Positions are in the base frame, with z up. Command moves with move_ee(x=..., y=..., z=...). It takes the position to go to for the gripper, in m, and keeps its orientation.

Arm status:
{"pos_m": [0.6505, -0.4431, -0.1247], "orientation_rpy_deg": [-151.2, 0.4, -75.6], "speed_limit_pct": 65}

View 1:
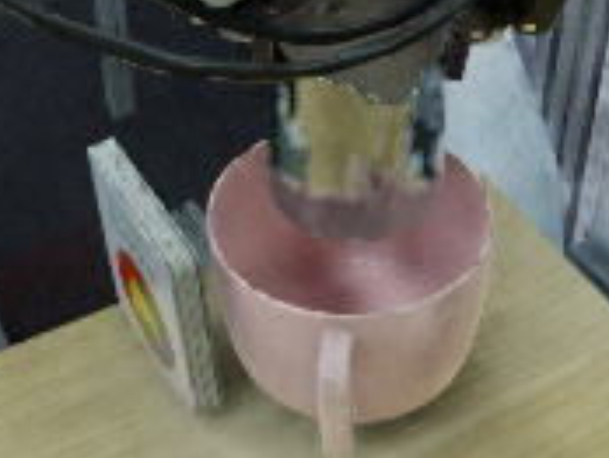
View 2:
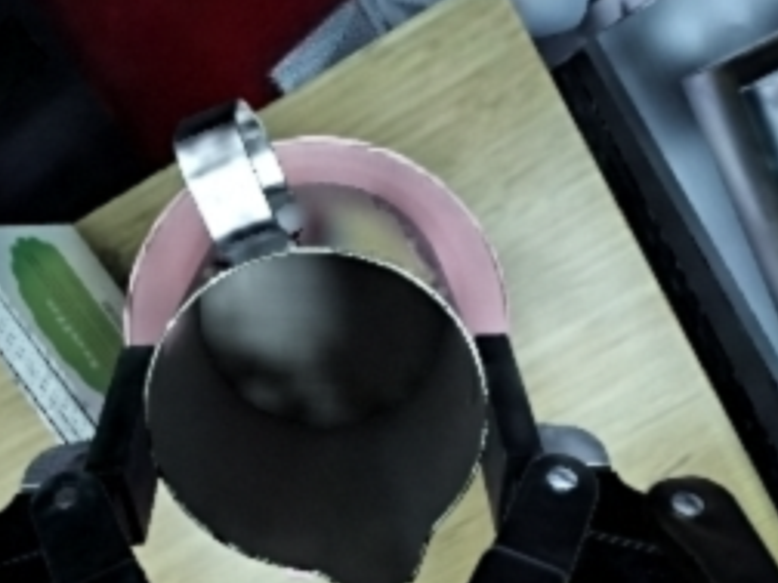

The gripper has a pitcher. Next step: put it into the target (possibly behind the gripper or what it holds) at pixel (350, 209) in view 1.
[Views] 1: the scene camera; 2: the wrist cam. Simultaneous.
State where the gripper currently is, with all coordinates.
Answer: [0.6505, -0.4431, -0.1247]
